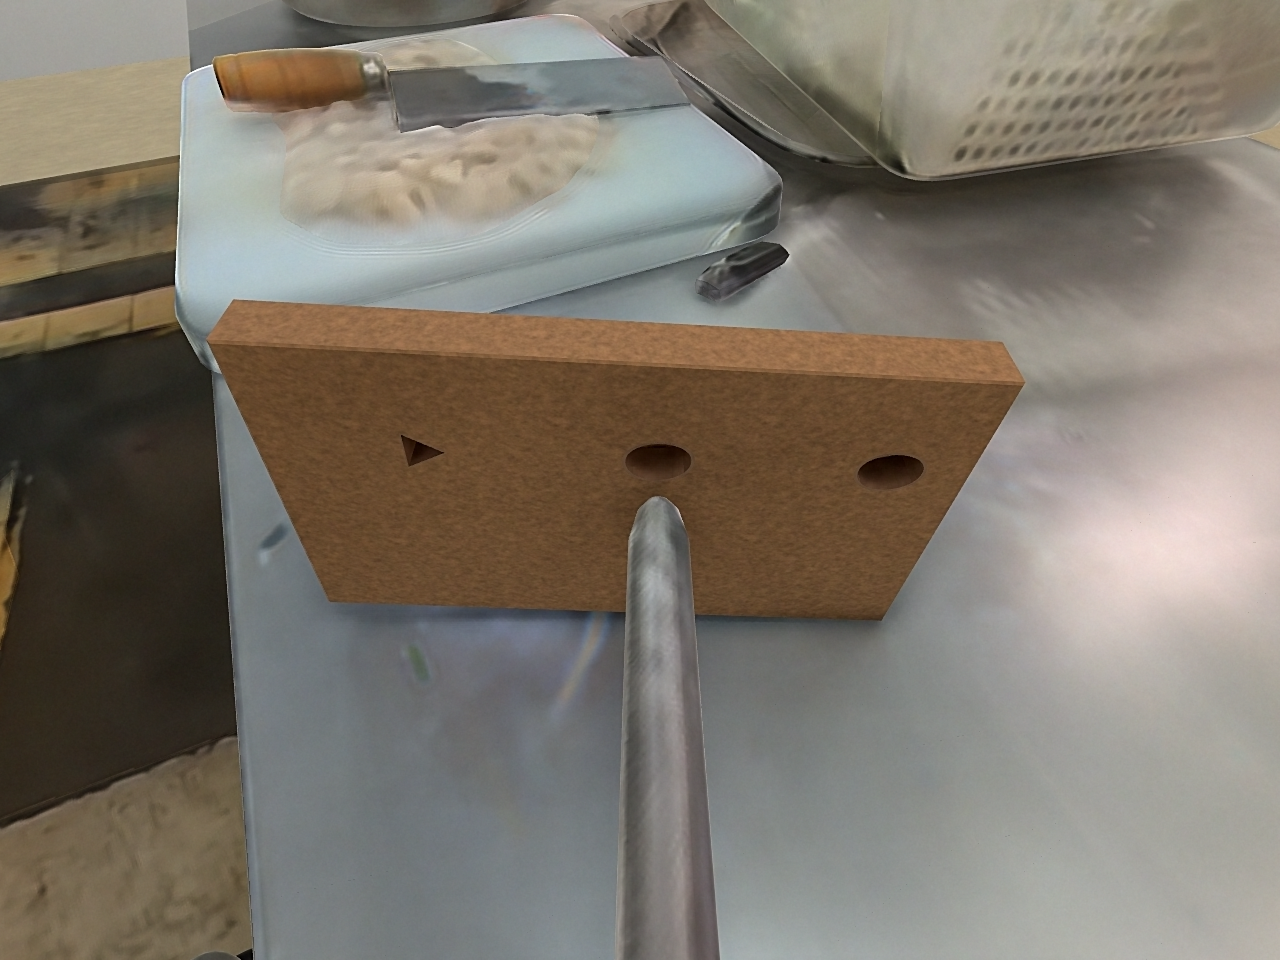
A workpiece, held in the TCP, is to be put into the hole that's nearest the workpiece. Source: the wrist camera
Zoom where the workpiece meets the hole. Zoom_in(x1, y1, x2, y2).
zoom_in(440, 400, 800, 760)
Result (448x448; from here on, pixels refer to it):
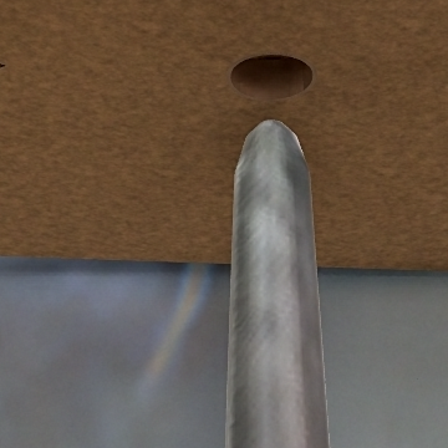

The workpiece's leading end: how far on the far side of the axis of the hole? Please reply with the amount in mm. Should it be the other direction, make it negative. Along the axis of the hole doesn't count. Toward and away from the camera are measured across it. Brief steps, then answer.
Leading end at (271, 127), hole at (271, 77)
Gap along the axis ≈ 13.6 mm
Pushed straight in, it lands at (270, 79)
Its miss has a component of 1.7 px away from the camera
Scale that way ≈ 3.22 px/mm
Offset = 1.7 / 3.22 = 0.5 mm
Answer: +0.5

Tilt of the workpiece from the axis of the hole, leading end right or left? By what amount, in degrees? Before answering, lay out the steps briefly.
Leading end at (271, 127)
50 mm back along its center line: (277, 336)
If it were straight, that would be at (277, 355)
The difference has a component of 0.2 px right
At about 6.1 px/mm, that's 0.2 / 6.1 = 0.0 mm
Its rear end leans asin(0.0 / 50) = 0° that way
Answer: 0 degrees

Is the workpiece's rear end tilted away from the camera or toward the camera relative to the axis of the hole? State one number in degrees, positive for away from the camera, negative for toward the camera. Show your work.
If it were straight, the workpiece would be seen about 49° from end-on
It's seen about 42° from end-on
Its rear end leans 49 - 42 = 7° toward the camera, so its leading end points away from the camera
Answer: -7

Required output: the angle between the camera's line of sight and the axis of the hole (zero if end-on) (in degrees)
46

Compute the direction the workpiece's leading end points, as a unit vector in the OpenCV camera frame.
[0.00, -0.65, 0.76]

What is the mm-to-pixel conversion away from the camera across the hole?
3.2
